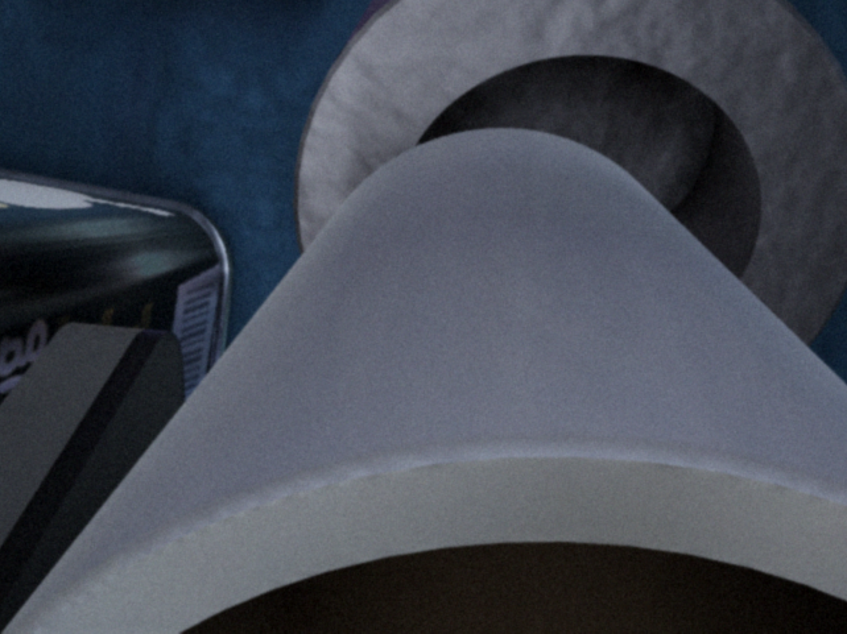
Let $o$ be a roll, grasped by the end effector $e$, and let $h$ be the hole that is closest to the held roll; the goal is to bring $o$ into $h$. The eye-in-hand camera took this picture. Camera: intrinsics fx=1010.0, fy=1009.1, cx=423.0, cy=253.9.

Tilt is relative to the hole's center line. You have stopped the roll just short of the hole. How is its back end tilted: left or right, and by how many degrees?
Right, 3°
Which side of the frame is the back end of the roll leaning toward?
Right
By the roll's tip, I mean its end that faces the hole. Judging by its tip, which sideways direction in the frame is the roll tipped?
Left
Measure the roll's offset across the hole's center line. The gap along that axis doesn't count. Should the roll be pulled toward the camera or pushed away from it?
pulled
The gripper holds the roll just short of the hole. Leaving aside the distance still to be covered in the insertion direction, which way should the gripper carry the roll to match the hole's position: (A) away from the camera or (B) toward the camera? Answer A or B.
B
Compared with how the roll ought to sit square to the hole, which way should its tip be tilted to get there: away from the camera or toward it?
Toward it
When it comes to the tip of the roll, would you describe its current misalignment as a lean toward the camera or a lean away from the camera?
Away
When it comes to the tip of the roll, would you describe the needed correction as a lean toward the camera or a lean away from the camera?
Toward
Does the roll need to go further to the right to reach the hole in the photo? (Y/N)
Y
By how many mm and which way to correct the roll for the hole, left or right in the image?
10.6 mm right
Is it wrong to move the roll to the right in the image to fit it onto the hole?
No
